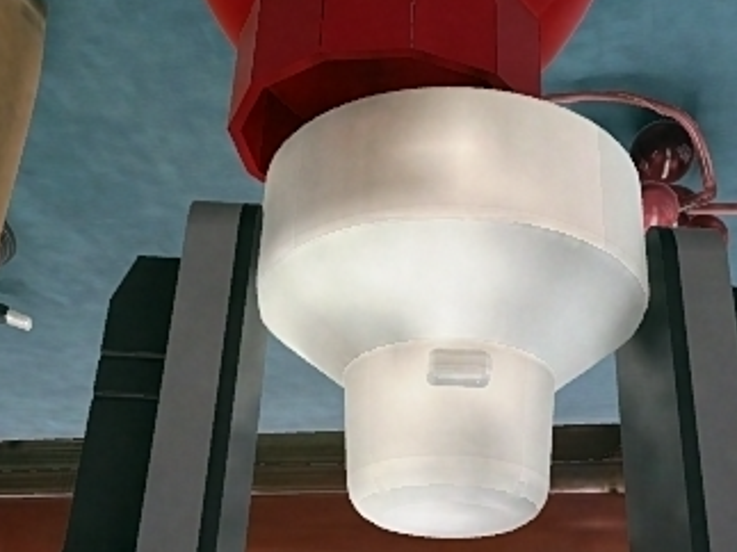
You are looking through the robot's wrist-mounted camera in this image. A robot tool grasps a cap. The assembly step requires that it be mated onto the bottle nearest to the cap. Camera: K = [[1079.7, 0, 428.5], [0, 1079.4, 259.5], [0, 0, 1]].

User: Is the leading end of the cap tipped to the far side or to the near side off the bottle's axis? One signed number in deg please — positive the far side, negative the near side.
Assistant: 1
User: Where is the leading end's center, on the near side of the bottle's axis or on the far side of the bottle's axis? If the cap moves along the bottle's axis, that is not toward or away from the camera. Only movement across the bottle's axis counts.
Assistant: far side
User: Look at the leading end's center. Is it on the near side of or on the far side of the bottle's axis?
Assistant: far side
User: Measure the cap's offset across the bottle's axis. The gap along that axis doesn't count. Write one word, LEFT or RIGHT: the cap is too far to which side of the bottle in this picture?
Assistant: RIGHT
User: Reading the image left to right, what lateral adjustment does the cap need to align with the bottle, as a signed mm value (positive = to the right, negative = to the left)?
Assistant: -7.5 mm
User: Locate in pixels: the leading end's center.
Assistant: (452, 197)
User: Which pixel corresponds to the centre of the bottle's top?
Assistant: (387, 146)
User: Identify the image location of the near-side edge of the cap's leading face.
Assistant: (461, 83)
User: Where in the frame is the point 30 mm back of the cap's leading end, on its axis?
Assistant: (448, 456)
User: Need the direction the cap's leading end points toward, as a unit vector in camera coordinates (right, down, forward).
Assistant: [0.02, -0.88, 0.47]
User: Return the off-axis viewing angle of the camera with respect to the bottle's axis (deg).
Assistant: 57 deg
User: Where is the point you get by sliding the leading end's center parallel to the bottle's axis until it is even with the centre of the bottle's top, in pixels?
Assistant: (452, 158)
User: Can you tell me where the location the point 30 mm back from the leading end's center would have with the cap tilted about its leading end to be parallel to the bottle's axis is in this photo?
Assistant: (448, 457)
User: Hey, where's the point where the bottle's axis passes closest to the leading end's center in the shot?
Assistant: (385, 186)
